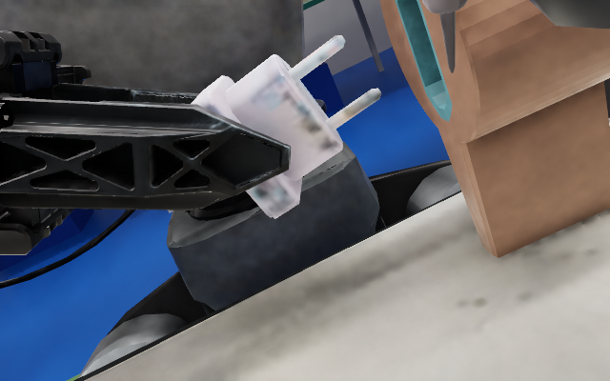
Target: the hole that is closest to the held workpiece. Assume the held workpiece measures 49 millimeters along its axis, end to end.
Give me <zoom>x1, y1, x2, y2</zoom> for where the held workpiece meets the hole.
<zoom>190, 0, 560, 370</zoom>
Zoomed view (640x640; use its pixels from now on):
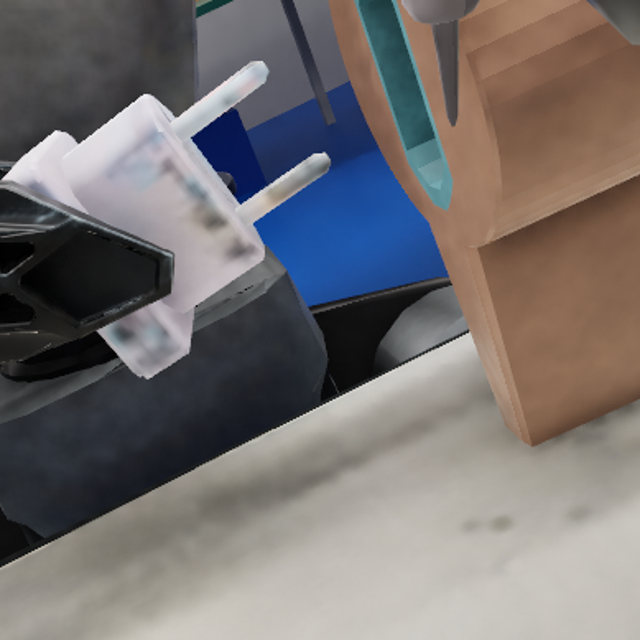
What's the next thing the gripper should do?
Tilt the held workpiece's back end 11 degrees toward the top of the picture and 15 degrees toward the viewer, pivoting on its leading end. Shift the held workpiece 2.7 mm toward the bottom of the picture and 8.7 mm toward the viewer. Then push it straight in.
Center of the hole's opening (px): (400, 83)
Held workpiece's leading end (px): (297, 112)
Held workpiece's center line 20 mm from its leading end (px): (203, 181)
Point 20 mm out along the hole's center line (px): (285, 137)
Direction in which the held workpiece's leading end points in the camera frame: [0.80, -0.52, -0.30]
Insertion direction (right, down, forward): [0.91, -0.42, -0.03]
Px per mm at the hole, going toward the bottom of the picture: 6.4
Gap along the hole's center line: 15.1 mm
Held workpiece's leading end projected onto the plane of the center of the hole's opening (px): (379, 74)
